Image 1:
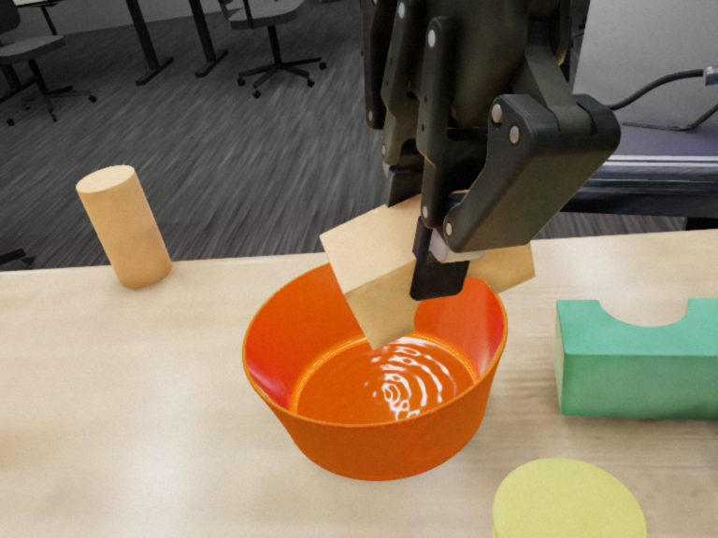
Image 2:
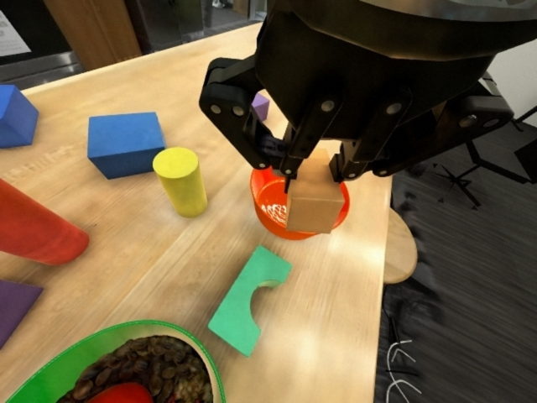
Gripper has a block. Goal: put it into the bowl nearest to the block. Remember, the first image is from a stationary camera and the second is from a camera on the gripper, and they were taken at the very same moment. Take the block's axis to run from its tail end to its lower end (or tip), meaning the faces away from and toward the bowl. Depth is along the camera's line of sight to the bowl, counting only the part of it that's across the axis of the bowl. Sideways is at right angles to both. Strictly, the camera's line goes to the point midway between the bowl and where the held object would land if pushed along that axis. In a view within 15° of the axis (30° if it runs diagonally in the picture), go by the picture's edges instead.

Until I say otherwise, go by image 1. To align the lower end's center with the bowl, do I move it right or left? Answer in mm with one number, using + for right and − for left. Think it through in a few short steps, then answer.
Lower end at [437, 285], bowl at [372, 324]
Gap along the axis ≈ 13.5 mm
Pushed straight in, it lands at [439, 308]
Its miss has a component of 69.3 px right
Scale that way ≈ 2.21 px/mm
Offset = 69.3 / 2.21 = 31.4 mm
=> -31.4

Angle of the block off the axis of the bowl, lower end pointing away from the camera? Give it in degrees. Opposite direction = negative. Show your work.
If it were straight, the block would be seen about 54° from end-on
It's seen about 42° from end-on
Its tail end leans 54 - 42 = 12° closer to the camera, so its lower end points farther from the camera
=> 12

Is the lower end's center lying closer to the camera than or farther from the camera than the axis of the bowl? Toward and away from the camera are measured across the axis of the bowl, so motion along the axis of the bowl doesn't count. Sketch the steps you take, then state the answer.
Image 1: lower end at [437, 285], bowl at [372, 324]
Image 2: lower end at [303, 201], bowl at [301, 185]
Let g be the gap along the axis, d the offset away from image 1's camera, and s the offset to the right in image 1
s ≈ 31.4 mm
In image 1 it looks 12.0 mm out along the axis: 0.77 g + 0.63 d - 0.05 s = 12.0
In image 2 it looks 9.6 mm across the axis (right is positive): 0.99 d + 0.16 s = 9.6
Solving: g = 13.8 mm, d = 4.6 mm
=> farther

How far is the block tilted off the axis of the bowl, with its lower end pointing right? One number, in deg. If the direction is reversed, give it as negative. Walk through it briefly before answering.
Lower end at [437, 285]
30 mm back along its center line: [422, 238]
If it were straight, that would be at [432, 227]
The difference has a component of 11.3 px left
At about 2.44 px/mm, that's 11.3 / 2.44 = 4.6 mm
Its tail end leans asin(4.6 / 30) = 9° that way, so its lower end points right
=> 9
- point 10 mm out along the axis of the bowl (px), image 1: [368, 307]
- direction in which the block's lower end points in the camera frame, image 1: [0.29, 0.66, 0.70]
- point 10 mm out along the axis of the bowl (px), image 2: [304, 180]
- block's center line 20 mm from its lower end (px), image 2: [307, 186]
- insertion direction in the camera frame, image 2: [-0.18, 0.54, 0.82]
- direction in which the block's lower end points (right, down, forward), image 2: [-0.03, 0.71, 0.70]
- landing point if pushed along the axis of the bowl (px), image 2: [299, 208]

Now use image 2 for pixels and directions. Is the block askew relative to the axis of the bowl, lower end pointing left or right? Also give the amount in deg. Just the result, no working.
13 degrees right

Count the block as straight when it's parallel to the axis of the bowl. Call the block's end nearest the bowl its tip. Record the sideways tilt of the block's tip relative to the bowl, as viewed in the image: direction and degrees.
Right, 13°
